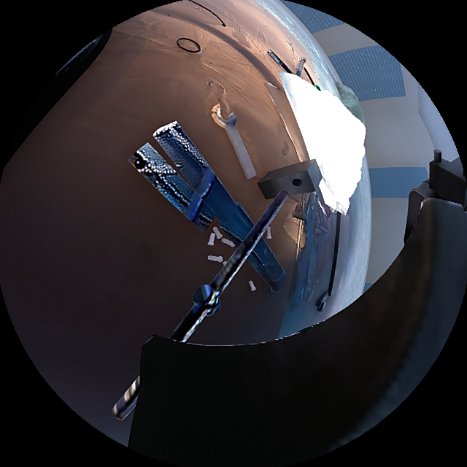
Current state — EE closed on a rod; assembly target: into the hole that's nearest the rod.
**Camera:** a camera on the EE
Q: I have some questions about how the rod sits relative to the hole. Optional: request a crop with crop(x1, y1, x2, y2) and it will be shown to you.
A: crop(240, 140, 340, 240)
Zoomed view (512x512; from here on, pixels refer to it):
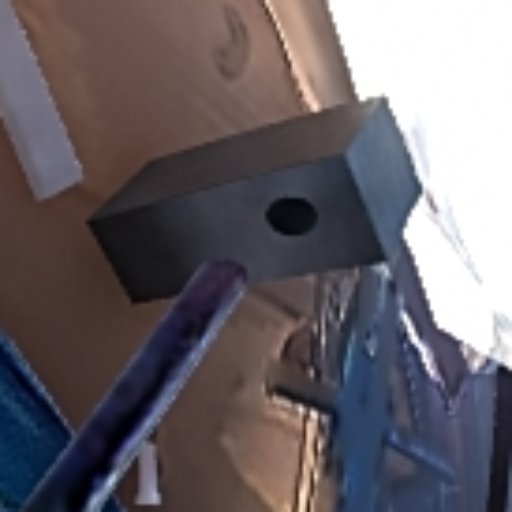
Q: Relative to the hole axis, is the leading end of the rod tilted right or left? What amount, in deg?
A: 2° left
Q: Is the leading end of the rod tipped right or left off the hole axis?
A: left
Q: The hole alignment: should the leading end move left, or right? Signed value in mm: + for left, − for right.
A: -3.4
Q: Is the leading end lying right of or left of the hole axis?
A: left
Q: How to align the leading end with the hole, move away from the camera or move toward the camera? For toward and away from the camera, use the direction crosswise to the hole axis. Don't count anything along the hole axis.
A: toward
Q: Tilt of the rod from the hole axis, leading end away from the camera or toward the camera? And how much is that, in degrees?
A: 3° away
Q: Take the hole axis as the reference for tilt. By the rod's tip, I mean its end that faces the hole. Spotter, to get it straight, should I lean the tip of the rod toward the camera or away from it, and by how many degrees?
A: Toward the camera, 3°
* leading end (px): [223, 275]
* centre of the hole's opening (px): [291, 216]
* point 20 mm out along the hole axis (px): [250, 274]
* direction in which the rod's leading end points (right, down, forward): [0.54, -0.67, 0.51]
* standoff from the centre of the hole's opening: 20.6 mm
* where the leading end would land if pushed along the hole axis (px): [267, 216]
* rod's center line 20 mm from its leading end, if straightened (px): [169, 346]
